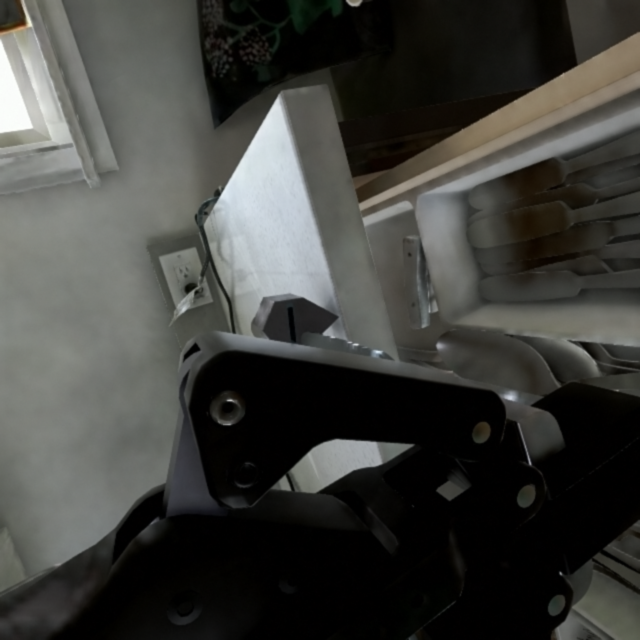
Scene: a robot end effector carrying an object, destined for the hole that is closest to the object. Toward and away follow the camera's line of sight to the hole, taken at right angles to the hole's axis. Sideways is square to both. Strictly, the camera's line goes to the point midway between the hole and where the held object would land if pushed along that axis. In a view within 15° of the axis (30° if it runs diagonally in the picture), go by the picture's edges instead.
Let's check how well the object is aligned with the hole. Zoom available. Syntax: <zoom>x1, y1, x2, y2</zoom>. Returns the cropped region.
<zoom>220, 260, 350, 390</zoom>
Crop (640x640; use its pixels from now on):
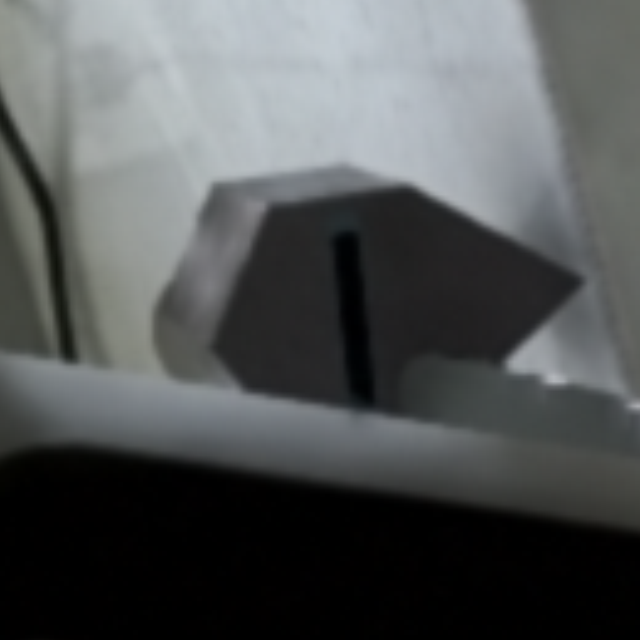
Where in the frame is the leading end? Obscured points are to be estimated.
[406, 415]
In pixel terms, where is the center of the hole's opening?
[354, 321]
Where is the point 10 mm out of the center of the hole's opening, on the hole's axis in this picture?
[377, 334]
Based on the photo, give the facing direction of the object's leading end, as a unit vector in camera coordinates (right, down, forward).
[-0.46, -0.09, 0.88]
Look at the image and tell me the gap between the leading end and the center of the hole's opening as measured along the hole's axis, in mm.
15.5
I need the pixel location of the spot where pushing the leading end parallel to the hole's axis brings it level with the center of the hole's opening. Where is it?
[369, 392]
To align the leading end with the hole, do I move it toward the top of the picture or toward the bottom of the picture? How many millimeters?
7.7 mm up
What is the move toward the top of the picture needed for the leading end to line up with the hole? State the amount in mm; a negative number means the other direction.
7.7
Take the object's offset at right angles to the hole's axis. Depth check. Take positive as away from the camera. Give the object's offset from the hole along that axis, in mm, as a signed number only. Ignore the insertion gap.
+7.3
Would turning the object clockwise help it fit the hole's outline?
Yes.
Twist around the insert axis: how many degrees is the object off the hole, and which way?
14°, counterclockwise
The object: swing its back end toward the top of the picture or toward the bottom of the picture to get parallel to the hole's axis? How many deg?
5° down
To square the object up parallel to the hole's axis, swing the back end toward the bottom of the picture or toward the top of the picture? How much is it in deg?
5° down
